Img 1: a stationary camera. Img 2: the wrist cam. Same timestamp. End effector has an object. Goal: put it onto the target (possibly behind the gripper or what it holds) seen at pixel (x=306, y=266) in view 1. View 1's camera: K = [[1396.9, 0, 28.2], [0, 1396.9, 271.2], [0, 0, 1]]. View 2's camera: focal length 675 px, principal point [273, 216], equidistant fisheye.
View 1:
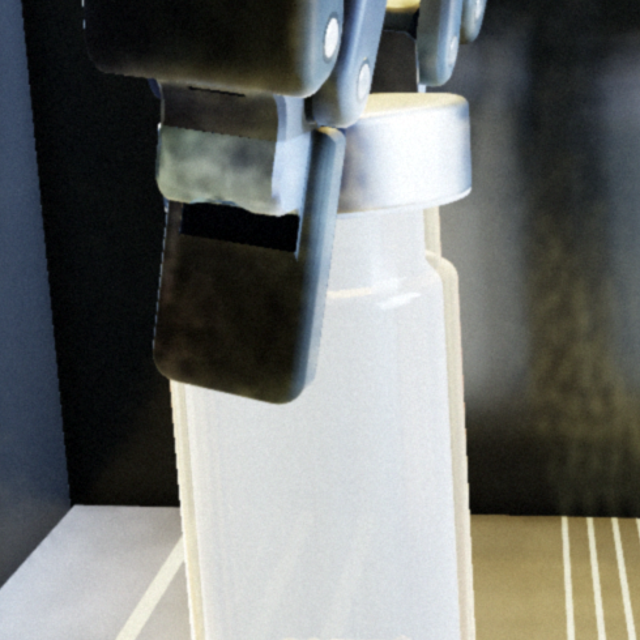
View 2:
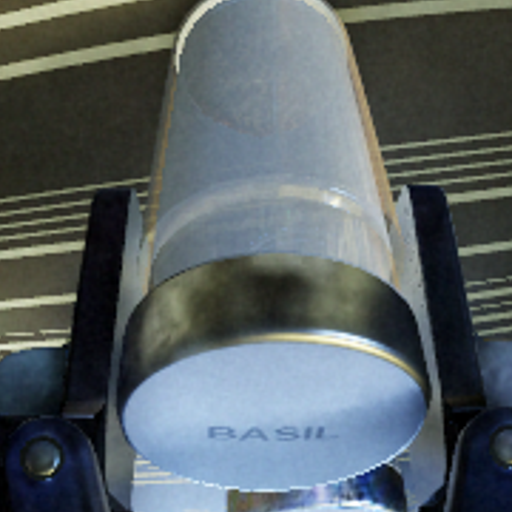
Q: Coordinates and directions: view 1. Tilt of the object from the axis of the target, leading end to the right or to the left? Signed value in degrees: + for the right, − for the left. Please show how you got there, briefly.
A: Leading end at [314, 199]
10 mm back along its center line: [310, 132]
If it were straight, that would be at [310, 132]
The difference has a component of 0.5 px to the right
At about 6.95 px/mm, that's 0.5 / 6.95 = 0.1 mm
Its tail end leans asin(0.1 / 10) = 1° that way, so its leading end points to the left
Final answer: -1
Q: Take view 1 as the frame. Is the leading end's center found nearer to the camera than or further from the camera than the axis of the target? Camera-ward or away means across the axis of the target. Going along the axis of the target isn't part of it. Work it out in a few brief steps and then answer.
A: View 1: leading end at [314, 199], target at [306, 266]
View 2: leading end at [271, 351], target at [273, 290]
Let g be the gap along the axis, d the offset away from view 1's camera, and s the offset to the right in view 1
s ≈ 1.9 mm
In view 1 it looks 9.8 mm out along the axis: 0.98 g + 0.18 d = 9.8
In view 2 it looks -0.7 mm across the axis (right is positive): 0.97 d + 0.26 s = -0.7
Solving: g = 10.2 mm, d = -1.2 mm
Final answer: nearer
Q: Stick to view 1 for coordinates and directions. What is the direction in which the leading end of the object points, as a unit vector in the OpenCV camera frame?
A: [0.09, 0.98, 0.17]
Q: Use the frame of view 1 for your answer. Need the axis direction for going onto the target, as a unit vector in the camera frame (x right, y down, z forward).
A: [0.10, 0.98, 0.17]
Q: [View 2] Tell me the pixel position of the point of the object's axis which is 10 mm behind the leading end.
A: [273, 408]
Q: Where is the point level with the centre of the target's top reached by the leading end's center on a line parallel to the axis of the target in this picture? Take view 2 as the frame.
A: [269, 299]
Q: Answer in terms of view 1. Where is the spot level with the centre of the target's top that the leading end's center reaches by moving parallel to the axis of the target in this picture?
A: [318, 267]
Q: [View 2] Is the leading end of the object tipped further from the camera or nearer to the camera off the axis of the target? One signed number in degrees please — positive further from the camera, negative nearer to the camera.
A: 0
